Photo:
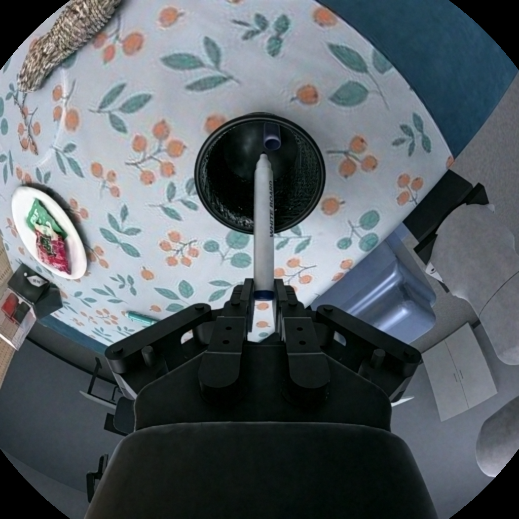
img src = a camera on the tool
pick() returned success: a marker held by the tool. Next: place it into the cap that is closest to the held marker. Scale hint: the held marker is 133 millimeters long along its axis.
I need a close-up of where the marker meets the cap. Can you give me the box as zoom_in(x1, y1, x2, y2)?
zoom_in(210, 110, 310, 210)
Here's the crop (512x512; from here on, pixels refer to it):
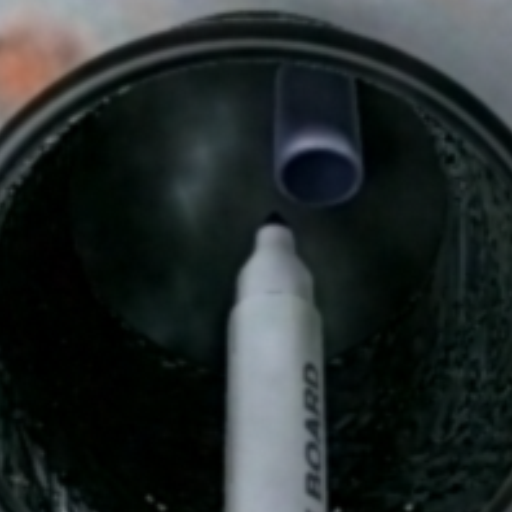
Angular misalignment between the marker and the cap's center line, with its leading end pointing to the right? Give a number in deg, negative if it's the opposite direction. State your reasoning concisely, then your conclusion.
Leading end at [274, 214]
50 mm back along its center line: [275, 437]
If it were straight, that would be at [274, 440]
The difference has a component of 0.8 px to the right
At about 6.37 px/mm, that's 0.8 / 6.37 = 0.1 mm
Its tail end leans asin(0.1 / 50) = 0° that way
Final answer: 0
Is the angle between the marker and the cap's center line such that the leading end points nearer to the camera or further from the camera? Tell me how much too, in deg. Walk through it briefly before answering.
Leading end at [274, 214]
50 mm back along its center line: [275, 437]
If it were straight, that would be at [274, 440]
The difference has a component of 3.2 px nearer to the camera
At about 3.47 px/mm, that's 3.2 / 3.47 = 0.9 mm
Its tail end leans asin(0.9 / 50) = 1° that way, so its leading end points further from the camera
Final answer: 1 degree further
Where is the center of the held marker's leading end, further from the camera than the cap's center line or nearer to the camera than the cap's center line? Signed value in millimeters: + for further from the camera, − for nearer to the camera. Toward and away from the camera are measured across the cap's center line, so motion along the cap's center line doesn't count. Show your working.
Leading end at [274, 214], cap at [319, 177]
Gap along the axis ≈ 6.0 mm
Pushed straight in, it lands at [274, 192]
Its miss has a component of 14.6 px further from the camera
Scale that way ≈ 3.81 px/mm
Offset = 14.6 / 3.81 = 3.8 mm
Final answer: +3.8
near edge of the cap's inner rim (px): [319, 150]
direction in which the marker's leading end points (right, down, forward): [0.01, -0.95, 0.31]
